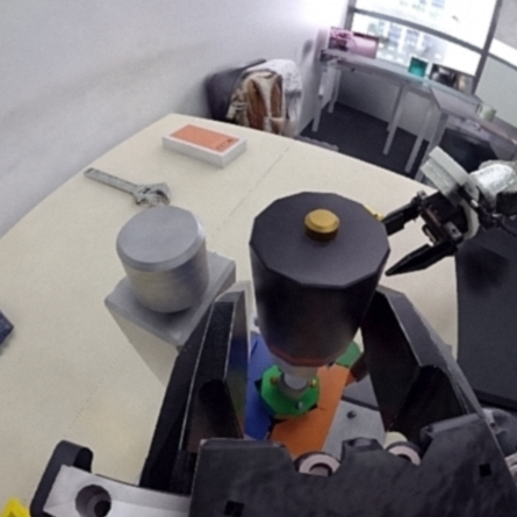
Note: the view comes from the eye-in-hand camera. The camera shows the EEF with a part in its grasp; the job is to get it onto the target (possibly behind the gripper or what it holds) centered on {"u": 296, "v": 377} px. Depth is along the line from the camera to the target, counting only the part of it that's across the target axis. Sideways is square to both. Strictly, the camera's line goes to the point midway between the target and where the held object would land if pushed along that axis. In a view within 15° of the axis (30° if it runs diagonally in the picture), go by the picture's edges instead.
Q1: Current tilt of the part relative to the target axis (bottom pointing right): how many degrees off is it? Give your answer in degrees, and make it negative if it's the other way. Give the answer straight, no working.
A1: 7
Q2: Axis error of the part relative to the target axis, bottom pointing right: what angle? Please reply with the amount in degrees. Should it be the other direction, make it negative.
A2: 7
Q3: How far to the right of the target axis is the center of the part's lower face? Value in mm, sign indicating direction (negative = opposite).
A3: -3.4
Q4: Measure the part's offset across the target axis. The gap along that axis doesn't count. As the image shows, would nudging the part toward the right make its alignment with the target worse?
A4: No
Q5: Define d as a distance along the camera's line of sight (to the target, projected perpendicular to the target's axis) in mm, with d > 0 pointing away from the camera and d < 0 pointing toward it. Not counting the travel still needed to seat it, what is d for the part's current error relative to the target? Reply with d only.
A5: 6.1
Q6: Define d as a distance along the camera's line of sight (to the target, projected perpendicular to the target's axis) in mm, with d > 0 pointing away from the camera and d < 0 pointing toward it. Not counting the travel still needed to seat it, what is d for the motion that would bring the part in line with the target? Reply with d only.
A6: -6.1
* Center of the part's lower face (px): [304, 344]
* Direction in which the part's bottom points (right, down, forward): [0.03, 0.70, 0.72]
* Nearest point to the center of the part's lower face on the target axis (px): [306, 359]
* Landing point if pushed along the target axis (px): [295, 363]
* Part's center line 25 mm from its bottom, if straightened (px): [318, 313]
